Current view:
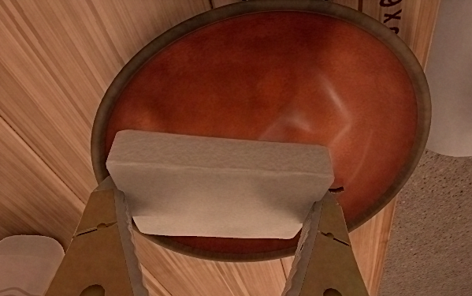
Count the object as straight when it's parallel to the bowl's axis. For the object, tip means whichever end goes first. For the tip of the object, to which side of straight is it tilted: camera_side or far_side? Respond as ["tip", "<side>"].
["tip", "camera_side"]
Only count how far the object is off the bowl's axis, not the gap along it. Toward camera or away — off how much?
19 mm toward the camera.
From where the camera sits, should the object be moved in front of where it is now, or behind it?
behind
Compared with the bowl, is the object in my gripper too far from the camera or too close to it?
It's too close to the camera.
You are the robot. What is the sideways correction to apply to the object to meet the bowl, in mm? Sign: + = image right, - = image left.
+26 mm
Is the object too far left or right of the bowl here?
left
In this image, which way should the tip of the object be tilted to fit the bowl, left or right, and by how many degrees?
Left, 8 degrees
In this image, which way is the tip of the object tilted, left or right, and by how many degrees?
Right, 8 degrees
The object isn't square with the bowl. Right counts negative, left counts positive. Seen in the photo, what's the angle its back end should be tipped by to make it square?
-8°
